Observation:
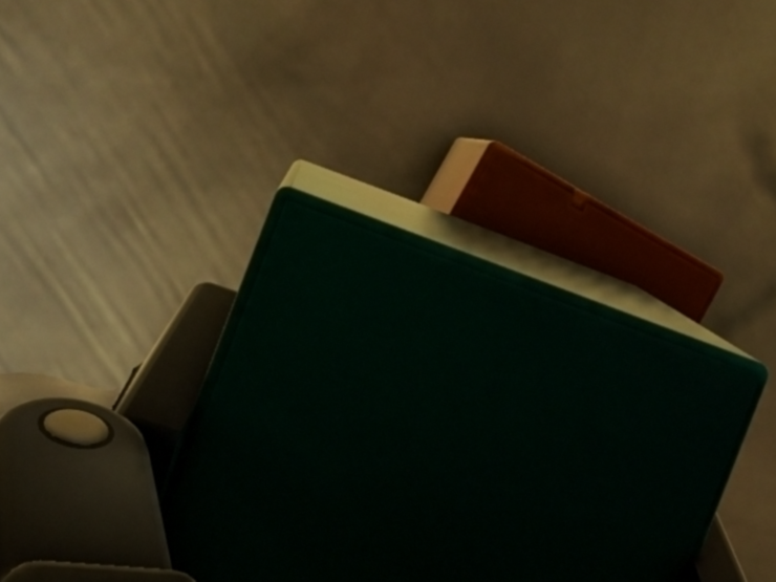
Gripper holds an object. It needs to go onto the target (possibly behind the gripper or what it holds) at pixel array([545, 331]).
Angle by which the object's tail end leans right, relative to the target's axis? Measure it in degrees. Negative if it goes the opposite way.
-1
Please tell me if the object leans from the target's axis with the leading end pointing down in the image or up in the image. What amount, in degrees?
1° up
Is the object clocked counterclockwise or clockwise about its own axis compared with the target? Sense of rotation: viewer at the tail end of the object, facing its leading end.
counterclockwise
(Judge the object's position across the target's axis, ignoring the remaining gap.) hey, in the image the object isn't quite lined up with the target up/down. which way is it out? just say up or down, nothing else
down
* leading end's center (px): [405, 398]
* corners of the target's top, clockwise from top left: [493, 137], [731, 275], [595, 519], [349, 389]
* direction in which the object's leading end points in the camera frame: [-0.13, -0.07, 0.99]
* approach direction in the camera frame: [-0.15, -0.06, 0.99]
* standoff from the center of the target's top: 0.16 cm
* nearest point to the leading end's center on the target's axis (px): [547, 333]
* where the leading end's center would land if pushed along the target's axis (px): [404, 395]
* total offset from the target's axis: 2.11 cm
